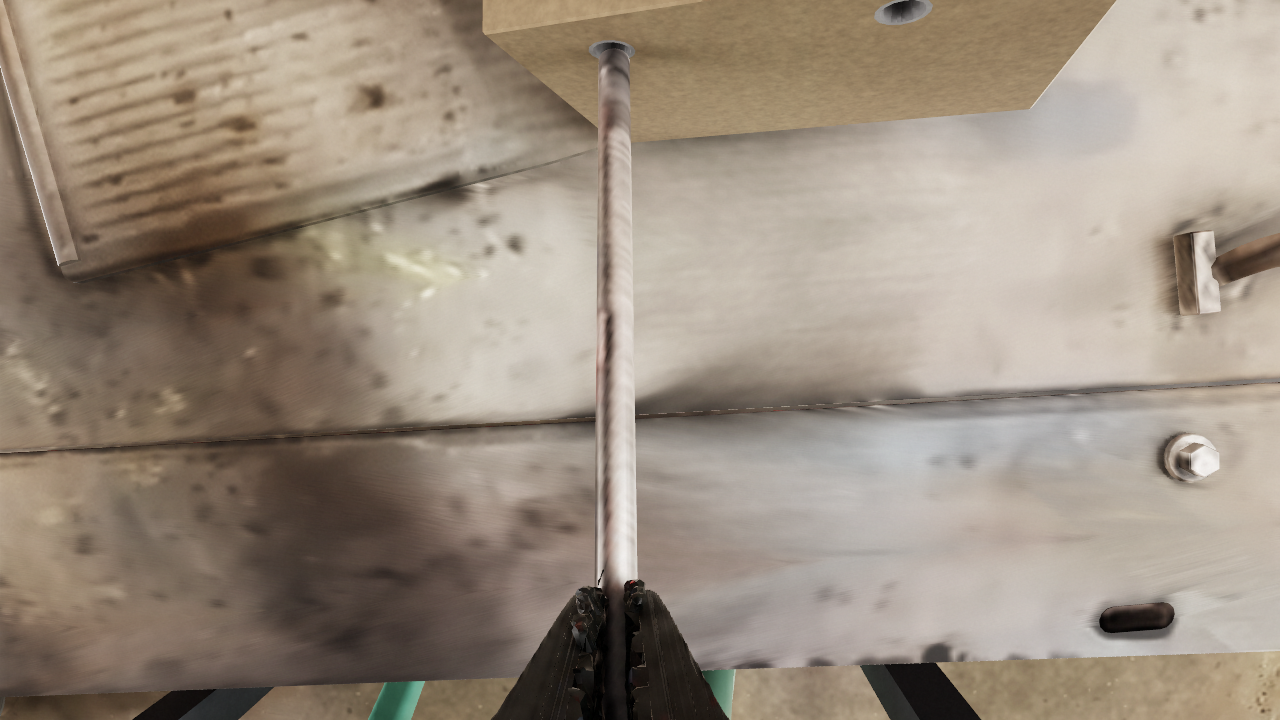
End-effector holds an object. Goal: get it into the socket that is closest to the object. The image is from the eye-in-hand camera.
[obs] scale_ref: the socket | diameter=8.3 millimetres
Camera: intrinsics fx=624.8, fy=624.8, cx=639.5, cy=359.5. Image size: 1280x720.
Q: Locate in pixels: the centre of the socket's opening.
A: (611, 51)
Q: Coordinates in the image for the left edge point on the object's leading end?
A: (598, 60)
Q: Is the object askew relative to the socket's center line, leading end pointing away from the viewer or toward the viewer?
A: away
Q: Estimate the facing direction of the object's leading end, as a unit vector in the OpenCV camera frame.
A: [-0.02, -0.93, 0.35]
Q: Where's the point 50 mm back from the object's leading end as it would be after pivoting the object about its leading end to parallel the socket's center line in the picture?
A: (610, 293)
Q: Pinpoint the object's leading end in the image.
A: (614, 61)
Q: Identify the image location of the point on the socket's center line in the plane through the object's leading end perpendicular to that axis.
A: (611, 61)
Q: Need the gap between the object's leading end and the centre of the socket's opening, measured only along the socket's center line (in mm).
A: 2 mm
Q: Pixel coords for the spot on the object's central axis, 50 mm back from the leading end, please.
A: (614, 264)
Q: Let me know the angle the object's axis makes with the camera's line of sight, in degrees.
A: 44°
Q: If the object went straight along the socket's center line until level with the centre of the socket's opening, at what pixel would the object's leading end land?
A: (614, 50)
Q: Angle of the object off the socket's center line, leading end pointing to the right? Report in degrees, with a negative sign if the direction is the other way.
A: -1
